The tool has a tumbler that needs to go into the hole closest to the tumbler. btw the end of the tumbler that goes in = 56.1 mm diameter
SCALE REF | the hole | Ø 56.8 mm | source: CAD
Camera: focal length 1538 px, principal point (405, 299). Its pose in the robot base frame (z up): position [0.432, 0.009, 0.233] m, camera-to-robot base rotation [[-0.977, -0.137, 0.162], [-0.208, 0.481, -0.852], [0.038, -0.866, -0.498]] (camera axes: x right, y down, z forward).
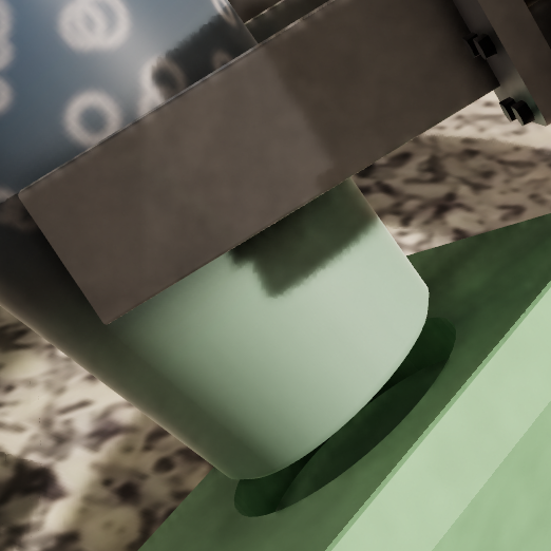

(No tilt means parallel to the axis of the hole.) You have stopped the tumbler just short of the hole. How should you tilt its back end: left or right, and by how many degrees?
Right, 3°

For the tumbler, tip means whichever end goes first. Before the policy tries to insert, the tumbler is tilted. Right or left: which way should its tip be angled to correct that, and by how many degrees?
Left, 3 degrees

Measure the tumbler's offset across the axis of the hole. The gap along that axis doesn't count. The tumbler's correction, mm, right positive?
-2 mm

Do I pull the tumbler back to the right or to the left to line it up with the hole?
left

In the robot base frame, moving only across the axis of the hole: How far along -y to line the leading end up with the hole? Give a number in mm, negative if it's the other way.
1

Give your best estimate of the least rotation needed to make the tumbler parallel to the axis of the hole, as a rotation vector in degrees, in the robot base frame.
[1, -2, -1]

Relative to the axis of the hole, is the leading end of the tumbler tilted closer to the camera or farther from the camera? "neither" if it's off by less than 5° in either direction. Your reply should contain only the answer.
neither

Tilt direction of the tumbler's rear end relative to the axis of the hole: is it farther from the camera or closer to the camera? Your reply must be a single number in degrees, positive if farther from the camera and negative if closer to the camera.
0

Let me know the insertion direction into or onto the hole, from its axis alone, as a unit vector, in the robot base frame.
[-0.66, 0.00, -0.75]

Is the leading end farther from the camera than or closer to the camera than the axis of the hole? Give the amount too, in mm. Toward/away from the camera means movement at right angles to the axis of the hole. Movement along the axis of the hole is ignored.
closer, 3 mm

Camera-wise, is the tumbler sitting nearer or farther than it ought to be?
nearer

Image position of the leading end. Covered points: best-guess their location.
(331, 384)

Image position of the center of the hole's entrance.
(343, 413)

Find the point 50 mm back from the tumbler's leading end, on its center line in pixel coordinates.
(154, 200)

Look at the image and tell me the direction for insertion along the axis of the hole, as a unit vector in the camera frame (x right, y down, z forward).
[0.62, 0.74, 0.27]

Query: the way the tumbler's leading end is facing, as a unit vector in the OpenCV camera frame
[0.65, 0.71, 0.28]

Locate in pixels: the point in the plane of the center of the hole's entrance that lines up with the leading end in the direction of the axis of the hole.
(353, 409)
